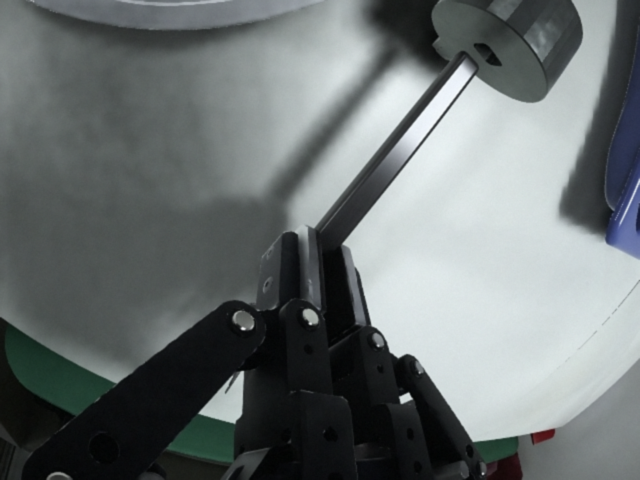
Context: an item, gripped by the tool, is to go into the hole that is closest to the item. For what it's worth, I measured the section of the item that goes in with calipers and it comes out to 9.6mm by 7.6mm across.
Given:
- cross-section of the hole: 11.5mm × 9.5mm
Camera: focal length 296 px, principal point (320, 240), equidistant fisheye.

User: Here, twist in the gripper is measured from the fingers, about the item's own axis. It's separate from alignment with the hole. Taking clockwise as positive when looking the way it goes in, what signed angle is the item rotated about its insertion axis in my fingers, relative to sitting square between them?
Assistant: -8°

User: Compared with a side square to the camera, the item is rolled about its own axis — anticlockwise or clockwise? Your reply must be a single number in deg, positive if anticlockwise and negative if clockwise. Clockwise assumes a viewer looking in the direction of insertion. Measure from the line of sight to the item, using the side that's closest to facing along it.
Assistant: -22

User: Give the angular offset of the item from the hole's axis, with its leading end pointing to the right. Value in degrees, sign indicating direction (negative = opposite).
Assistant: -1
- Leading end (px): (470, 57)
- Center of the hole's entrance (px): (487, 54)
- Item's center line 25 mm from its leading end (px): (431, 106)
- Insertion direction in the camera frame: [0.59, -0.72, -0.36]
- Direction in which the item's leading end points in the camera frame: [0.58, -0.73, -0.36]
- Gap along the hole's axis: 6.4 mm
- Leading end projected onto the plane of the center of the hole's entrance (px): (479, 46)
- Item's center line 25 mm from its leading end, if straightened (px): (430, 106)
